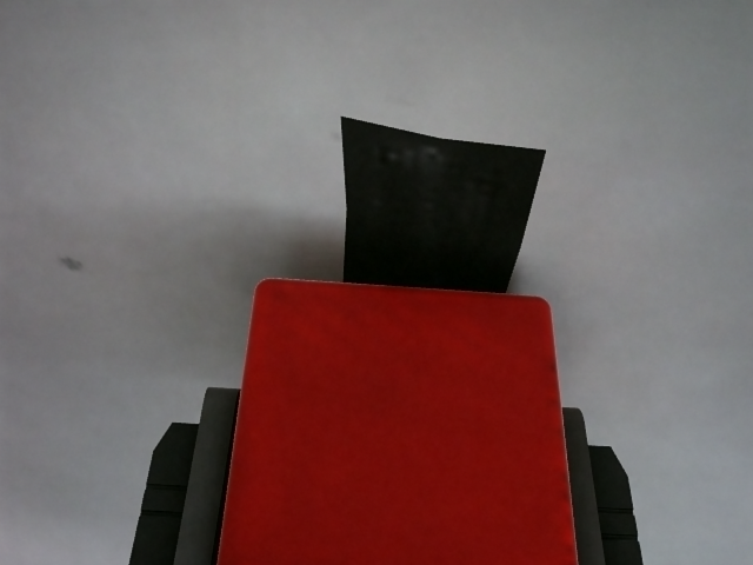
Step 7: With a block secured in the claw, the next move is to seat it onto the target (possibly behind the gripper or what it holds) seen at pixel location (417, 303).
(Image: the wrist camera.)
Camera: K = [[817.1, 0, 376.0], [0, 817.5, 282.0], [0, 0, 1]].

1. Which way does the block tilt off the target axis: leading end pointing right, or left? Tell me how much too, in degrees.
11° left
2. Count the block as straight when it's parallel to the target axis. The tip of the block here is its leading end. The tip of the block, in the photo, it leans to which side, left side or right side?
left
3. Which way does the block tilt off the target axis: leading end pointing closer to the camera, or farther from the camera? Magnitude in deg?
1° closer
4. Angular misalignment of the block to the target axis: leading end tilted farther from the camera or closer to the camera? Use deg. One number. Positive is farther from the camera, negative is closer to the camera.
-1
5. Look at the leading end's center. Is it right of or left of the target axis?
Left
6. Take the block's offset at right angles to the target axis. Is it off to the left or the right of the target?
left
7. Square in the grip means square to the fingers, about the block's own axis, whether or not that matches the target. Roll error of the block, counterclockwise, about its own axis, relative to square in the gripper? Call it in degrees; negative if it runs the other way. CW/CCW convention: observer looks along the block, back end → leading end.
-1
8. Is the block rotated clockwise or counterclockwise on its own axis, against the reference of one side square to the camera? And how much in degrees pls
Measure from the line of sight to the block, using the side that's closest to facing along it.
5° clockwise
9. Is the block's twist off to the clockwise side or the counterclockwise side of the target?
clockwise
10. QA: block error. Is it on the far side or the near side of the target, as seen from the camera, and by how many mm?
Far side, 2.8 mm
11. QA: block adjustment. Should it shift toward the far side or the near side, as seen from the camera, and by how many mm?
Near side, 2.8 mm
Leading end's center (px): (391, 353)
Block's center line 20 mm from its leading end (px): (389, 459)
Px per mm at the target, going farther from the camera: 3.1
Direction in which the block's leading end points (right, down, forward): [0.03, -0.83, 0.56]
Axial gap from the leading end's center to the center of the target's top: 10.1 mm
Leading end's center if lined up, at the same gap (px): (406, 349)
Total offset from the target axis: 3.7 mm
